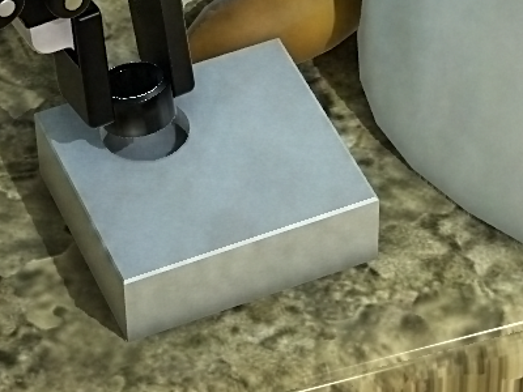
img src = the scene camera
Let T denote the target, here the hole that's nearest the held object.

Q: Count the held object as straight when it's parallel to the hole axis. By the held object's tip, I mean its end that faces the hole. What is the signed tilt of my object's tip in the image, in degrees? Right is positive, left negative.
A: 6°

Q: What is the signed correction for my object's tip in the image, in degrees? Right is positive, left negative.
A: -6°

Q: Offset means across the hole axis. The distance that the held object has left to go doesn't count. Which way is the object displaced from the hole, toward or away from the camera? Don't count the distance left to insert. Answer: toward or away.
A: toward

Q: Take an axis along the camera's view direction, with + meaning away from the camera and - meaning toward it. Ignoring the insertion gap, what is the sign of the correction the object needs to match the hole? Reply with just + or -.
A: +

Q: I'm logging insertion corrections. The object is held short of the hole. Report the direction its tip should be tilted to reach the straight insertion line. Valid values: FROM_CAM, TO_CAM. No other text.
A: FROM_CAM

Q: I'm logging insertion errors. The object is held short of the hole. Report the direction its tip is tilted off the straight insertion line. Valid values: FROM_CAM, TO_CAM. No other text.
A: TO_CAM

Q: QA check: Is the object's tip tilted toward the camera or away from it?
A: The tip is tilted 12° toward the camera.

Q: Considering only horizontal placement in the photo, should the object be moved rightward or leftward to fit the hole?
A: It should be moved rightward.

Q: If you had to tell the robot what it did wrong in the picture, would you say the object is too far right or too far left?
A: I'd say it's too far left.
